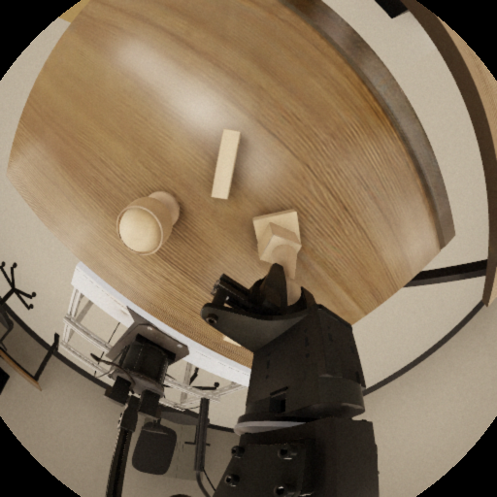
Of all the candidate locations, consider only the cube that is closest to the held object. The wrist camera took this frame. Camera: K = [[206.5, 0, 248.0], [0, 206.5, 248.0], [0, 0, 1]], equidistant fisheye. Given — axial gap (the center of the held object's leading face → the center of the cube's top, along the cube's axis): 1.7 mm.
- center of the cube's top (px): (280, 252)
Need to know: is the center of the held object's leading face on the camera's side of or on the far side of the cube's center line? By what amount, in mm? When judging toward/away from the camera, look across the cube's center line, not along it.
3 mm to the far side
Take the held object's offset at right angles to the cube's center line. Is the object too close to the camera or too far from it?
Too far
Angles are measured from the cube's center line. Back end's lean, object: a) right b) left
b
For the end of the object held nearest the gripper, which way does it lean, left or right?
left
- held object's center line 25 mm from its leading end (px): (285, 271)
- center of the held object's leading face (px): (283, 255)
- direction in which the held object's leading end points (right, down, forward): [0.09, -0.50, 0.86]
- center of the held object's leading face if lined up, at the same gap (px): (281, 253)
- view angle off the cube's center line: 32°
